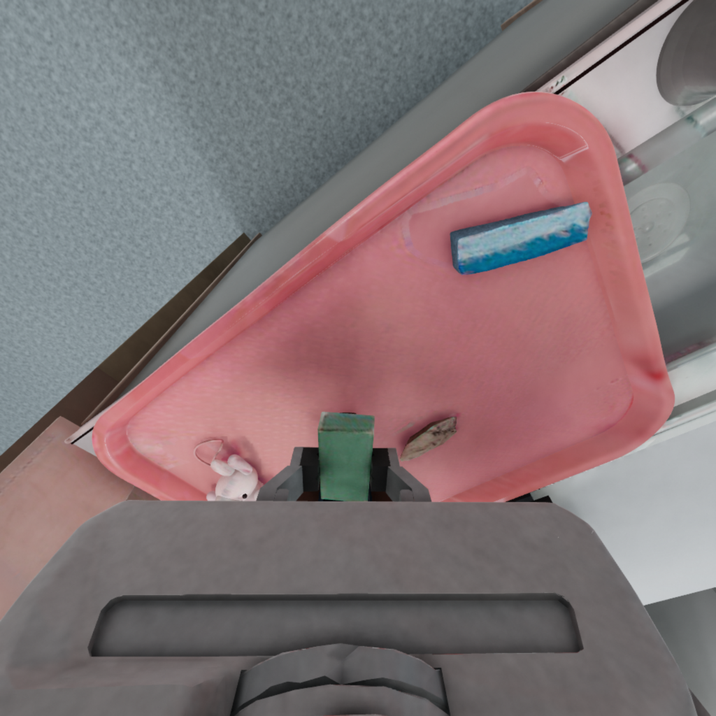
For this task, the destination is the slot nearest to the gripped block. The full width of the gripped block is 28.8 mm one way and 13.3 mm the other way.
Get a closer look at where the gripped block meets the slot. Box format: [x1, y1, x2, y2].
[240, 390, 380, 530]
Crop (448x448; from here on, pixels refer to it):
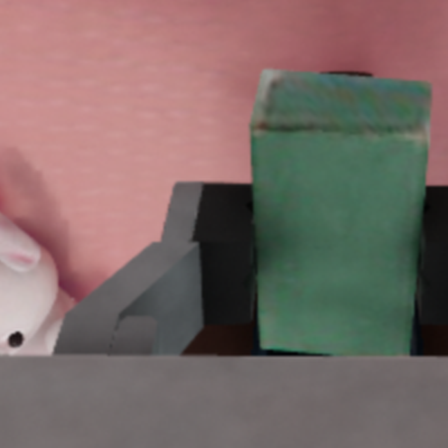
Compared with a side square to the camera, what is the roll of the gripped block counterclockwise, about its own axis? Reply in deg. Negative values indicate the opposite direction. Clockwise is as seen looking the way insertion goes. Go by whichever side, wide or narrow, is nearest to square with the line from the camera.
-5
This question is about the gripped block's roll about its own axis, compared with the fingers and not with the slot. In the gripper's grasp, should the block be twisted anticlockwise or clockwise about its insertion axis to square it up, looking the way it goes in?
Anticlockwise
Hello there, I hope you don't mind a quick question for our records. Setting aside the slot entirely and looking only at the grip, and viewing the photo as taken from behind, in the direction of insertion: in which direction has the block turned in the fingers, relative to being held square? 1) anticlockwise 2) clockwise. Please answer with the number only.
2
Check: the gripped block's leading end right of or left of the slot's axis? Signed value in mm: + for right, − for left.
-0.1
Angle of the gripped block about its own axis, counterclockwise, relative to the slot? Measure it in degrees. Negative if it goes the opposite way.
-5
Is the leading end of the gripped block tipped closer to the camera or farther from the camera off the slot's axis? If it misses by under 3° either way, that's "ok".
ok
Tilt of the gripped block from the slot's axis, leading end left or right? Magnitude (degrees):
left, 1°
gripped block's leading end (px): x=337, y=325
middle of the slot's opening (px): x=337, y=334
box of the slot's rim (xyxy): [256, 300, 416, 370]
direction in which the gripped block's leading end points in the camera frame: [-0.04, 0.82, 0.57]
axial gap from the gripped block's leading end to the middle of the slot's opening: 3.0 mm
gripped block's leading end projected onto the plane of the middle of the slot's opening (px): x=337, y=334
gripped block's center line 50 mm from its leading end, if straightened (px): x=337, y=147
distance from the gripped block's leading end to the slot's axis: 0.1 mm
